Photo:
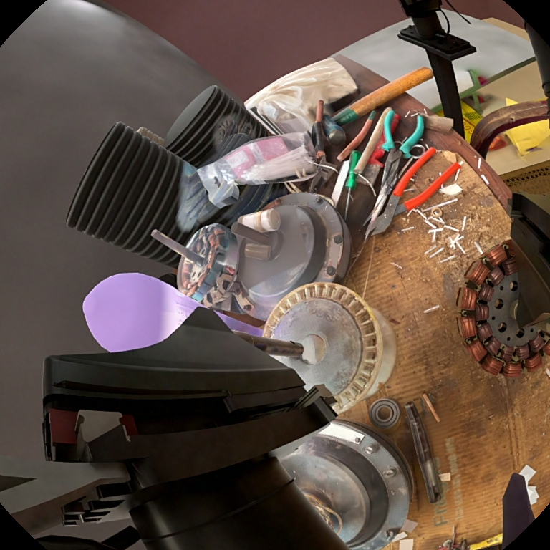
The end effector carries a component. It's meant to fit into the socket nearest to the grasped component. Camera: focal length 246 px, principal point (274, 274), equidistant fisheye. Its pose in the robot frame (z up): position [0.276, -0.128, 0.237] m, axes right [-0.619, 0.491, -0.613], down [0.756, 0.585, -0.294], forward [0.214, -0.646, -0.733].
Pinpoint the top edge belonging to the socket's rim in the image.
(313, 334)

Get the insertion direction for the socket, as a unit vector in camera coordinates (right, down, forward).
[0.61, 0.29, 0.73]

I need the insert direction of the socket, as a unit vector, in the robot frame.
[0.00, 0.00, -1.00]

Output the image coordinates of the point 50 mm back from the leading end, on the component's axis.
(262, 345)

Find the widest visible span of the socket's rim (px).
30 px

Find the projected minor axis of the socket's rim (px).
26 px

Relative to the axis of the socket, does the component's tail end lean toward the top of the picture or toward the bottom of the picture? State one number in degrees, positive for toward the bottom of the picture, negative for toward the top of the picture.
-1

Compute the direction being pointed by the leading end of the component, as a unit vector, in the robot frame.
[0.00, 0.01, -1.00]

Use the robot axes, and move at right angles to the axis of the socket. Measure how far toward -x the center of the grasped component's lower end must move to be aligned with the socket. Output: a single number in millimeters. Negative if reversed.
11.8

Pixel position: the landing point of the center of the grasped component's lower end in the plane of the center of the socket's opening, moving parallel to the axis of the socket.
(297, 350)

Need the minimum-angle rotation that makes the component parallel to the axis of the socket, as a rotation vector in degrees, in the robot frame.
[-1, 0, 0]

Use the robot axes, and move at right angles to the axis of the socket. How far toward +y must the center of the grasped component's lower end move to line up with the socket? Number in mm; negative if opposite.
9.6

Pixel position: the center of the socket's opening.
(311, 349)

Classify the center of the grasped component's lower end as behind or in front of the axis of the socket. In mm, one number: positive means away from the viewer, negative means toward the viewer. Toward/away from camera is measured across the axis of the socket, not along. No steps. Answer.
15.1

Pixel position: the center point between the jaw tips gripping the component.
(187, 318)

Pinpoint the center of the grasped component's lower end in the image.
(297, 350)

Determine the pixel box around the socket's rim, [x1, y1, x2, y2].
[299, 334, 325, 364]
